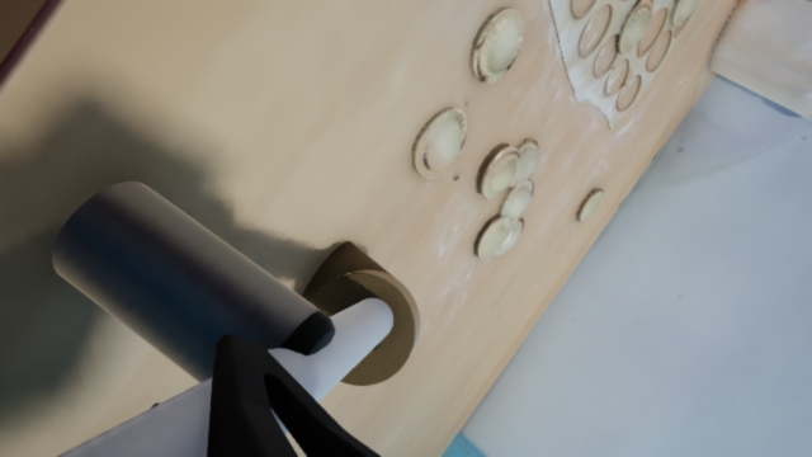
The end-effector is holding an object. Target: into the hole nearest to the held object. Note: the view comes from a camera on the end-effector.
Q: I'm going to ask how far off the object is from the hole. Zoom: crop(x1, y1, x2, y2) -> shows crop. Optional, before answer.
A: crop(300, 260, 430, 390)
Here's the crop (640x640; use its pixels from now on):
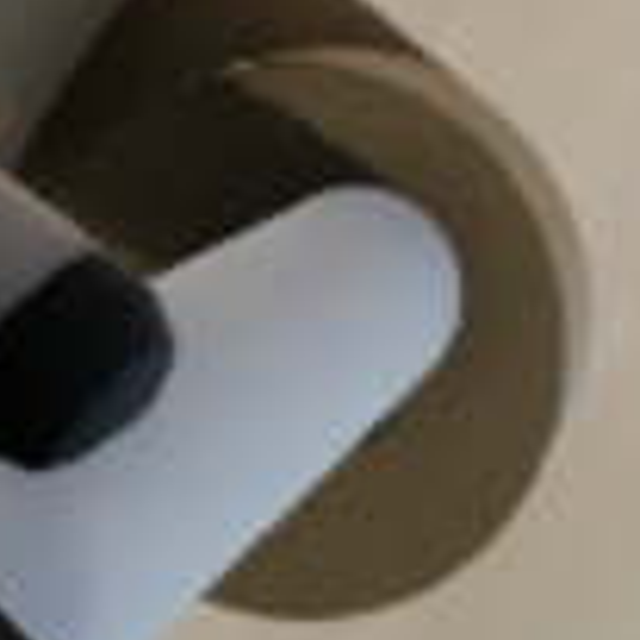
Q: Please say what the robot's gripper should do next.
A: Move the object 8.6 mm left and 6.7 mm toward the bottom of the picture. Then guide it straight in.
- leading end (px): (358, 291)
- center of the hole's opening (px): (292, 343)
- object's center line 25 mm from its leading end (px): (309, 327)
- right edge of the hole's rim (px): (413, 346)
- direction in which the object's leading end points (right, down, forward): [0.15, 0.01, 0.99]
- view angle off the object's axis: 15°
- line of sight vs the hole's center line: 18°
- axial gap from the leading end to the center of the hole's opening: 2.9 mm
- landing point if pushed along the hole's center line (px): (364, 287)
